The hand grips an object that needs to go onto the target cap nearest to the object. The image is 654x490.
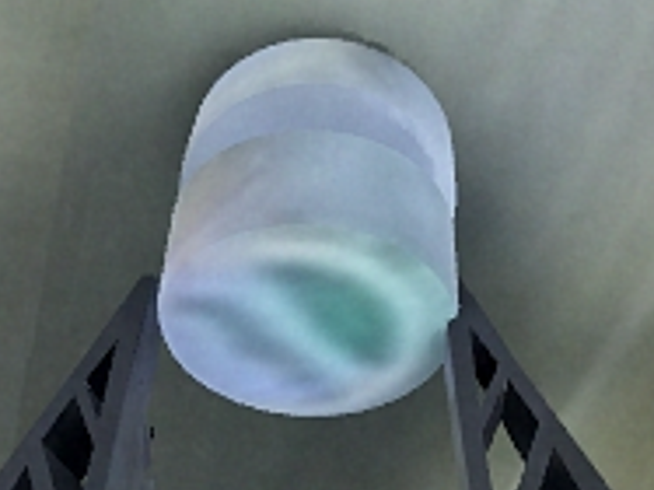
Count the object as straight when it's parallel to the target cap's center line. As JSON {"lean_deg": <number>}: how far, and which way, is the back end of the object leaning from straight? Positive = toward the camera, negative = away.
{"lean_deg": -10}

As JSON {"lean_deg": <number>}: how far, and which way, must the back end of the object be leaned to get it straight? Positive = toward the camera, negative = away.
{"lean_deg": 10}

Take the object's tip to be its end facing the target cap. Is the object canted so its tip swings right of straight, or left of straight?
Left
